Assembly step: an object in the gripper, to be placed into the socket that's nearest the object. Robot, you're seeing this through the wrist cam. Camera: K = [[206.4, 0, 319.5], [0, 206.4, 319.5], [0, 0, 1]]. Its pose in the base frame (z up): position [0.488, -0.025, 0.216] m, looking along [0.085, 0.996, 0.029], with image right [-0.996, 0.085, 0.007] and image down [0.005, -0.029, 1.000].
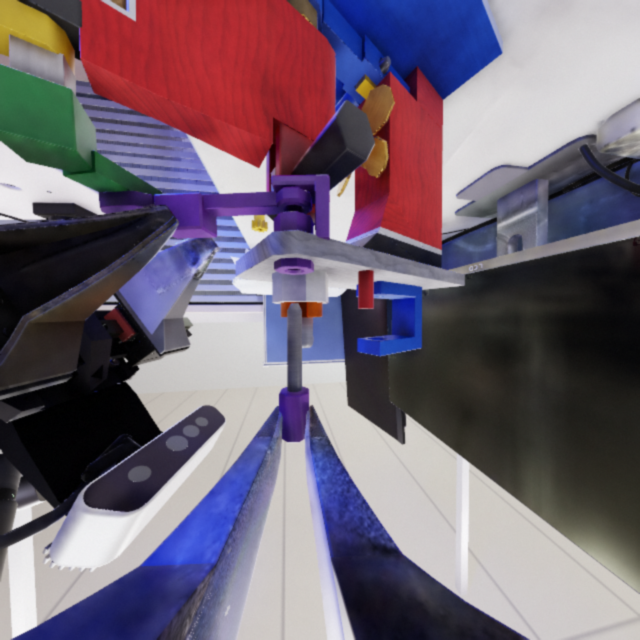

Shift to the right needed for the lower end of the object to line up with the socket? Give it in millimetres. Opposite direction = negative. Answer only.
0.1

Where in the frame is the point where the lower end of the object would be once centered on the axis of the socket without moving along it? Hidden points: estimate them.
(294, 303)

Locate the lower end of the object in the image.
(294, 303)

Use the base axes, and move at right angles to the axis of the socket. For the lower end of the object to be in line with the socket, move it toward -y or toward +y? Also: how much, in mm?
2.0 mm +y

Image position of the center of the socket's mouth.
(294, 271)

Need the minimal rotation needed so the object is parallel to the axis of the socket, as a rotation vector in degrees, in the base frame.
[-2, 0, 0]

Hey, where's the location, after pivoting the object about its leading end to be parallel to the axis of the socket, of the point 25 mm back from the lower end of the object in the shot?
(295, 355)

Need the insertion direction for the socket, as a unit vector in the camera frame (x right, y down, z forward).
[-0.01, -1.00, -0.03]

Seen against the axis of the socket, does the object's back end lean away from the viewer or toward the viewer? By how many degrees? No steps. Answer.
1° toward

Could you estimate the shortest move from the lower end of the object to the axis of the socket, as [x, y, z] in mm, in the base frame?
[0.3, 2.0, 0.0]

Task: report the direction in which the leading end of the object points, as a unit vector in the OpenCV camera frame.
[0.00, -1.00, 0.00]

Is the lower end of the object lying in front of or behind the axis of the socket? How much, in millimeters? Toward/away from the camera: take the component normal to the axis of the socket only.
Can't tell exactly from this view: probably between 6.0 mm in front and 5.0 mm behind. A closer look or another angle would help.

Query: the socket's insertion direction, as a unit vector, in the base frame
[0.00, 0.00, -1.00]
